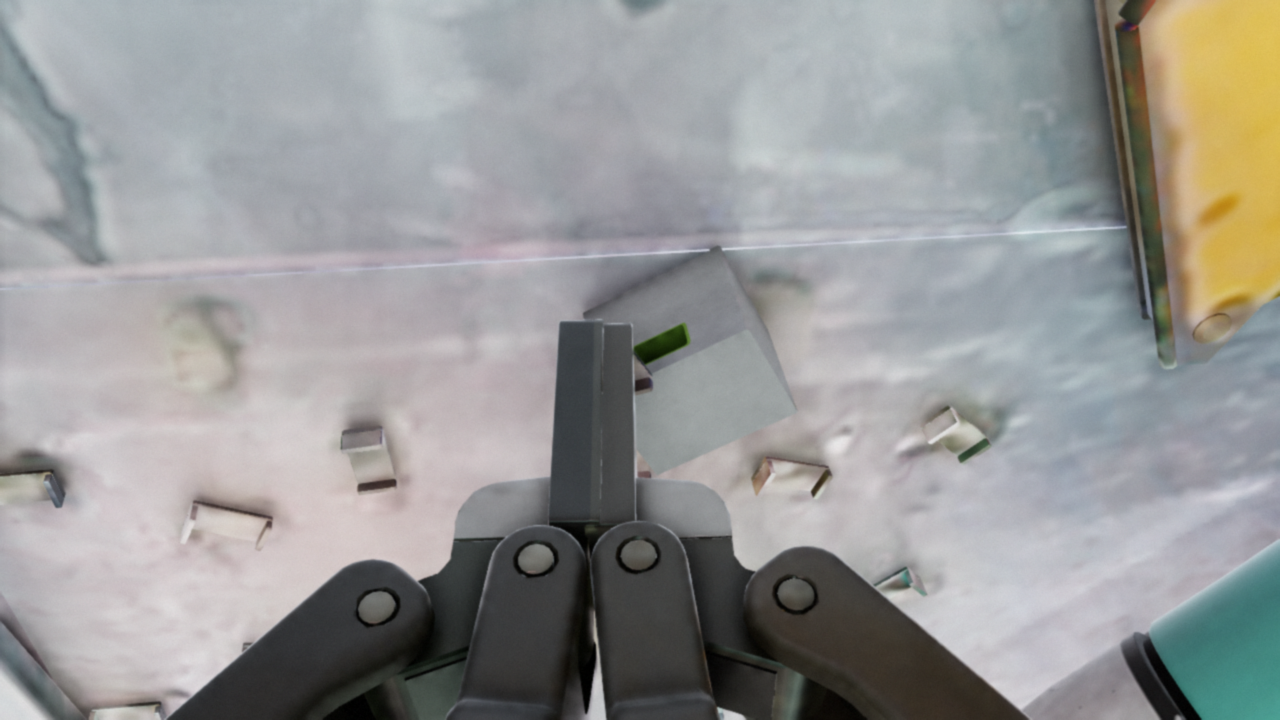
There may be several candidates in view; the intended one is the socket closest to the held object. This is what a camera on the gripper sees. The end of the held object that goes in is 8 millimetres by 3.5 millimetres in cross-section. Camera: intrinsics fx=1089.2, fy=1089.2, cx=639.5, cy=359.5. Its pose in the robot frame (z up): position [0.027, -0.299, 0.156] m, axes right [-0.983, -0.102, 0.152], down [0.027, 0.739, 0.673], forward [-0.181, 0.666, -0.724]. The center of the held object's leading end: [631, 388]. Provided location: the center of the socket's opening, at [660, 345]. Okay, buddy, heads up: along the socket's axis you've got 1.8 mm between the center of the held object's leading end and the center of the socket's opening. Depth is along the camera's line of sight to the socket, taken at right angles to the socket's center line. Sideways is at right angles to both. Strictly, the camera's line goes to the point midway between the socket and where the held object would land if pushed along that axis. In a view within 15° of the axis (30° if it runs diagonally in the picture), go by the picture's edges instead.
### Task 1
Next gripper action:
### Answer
Swing the held object's tail end 8 deg further from the camera, pivoting on its leading end. Twist it 13 deg anticlockwise, as seen from its tail end. Shift the held object 8.2 mm to the right and 6.6 mm further from the camera. Then guide it straight in.
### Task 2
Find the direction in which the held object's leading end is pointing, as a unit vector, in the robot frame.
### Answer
[-0.53, 0.84, -0.14]
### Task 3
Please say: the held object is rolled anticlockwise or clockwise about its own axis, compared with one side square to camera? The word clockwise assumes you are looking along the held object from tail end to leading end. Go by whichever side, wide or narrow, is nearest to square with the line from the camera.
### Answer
Clockwise
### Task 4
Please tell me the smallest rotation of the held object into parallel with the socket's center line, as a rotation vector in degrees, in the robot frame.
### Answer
[7, 4, 0]
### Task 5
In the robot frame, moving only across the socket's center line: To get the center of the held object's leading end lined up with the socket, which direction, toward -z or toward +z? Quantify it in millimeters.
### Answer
-z, 8.5 mm
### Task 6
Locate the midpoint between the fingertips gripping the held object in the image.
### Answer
[598, 364]
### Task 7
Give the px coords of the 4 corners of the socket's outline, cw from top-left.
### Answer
[633, 347], [682, 324], [688, 343], [637, 367]
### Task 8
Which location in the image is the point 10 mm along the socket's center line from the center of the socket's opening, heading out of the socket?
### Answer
[634, 308]
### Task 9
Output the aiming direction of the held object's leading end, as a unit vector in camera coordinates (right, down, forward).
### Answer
[0.41, 0.52, 0.75]
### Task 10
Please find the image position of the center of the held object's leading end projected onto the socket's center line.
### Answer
[655, 339]
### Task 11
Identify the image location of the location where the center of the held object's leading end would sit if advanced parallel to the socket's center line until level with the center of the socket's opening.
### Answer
[636, 394]
